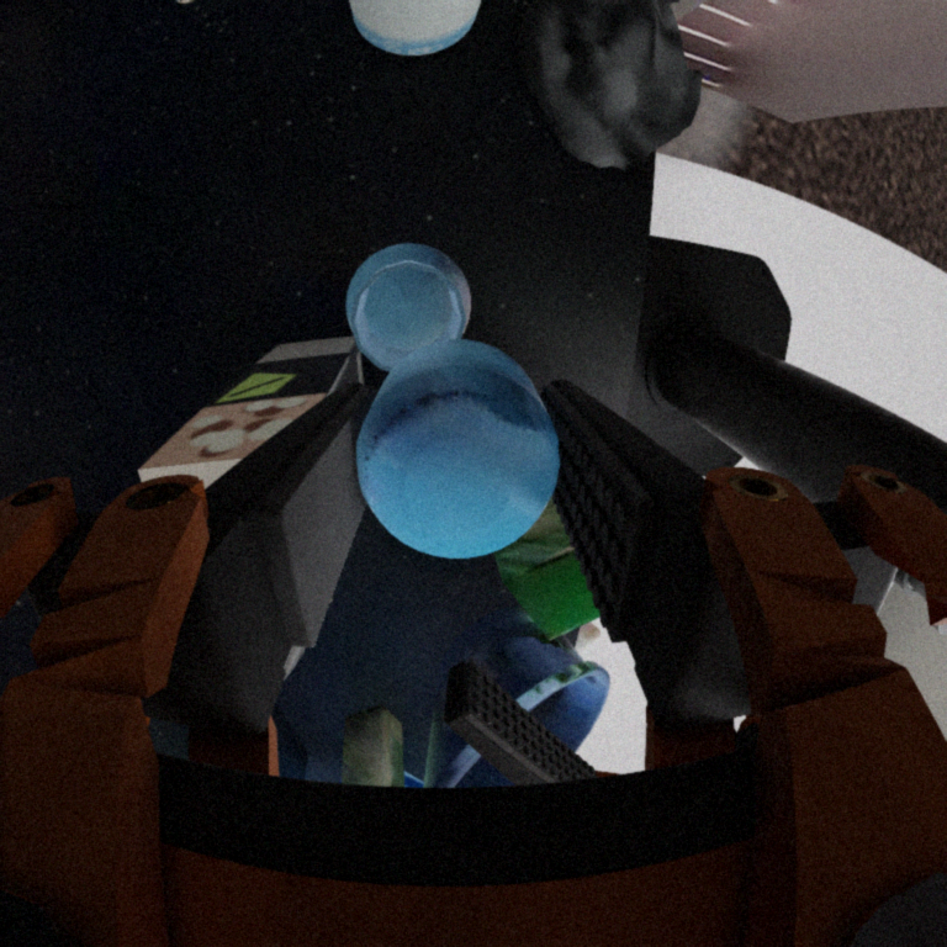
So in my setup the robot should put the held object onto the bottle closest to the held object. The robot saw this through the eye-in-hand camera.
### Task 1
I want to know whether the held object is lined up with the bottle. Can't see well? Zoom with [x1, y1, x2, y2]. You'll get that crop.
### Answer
[160, 210, 570, 620]
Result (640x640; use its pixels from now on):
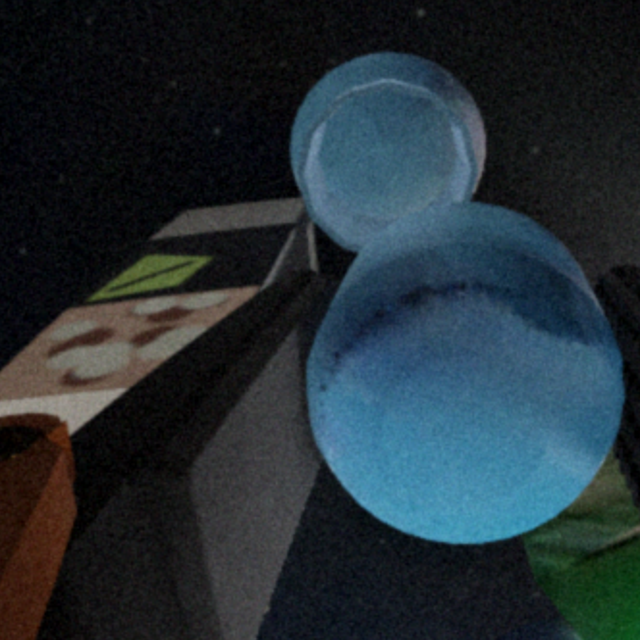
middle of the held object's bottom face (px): (464, 330)
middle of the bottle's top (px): (387, 172)
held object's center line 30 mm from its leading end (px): (465, 423)
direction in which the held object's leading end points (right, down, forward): [-0.03, -0.44, 0.90]

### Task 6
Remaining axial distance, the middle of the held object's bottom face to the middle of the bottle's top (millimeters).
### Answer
Unclear from nearly end-on: roughly 24 to 38 mm. A side view would settle it.
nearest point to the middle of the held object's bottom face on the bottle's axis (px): (387, 205)

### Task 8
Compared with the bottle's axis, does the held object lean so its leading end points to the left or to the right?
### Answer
right

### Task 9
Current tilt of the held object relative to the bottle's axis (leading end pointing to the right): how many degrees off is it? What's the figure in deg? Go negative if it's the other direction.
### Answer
+5.5

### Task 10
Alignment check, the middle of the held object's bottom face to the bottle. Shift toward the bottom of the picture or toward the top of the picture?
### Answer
up

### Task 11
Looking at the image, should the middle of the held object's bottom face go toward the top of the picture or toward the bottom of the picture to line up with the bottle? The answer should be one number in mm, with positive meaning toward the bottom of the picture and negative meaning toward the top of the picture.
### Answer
-19.3
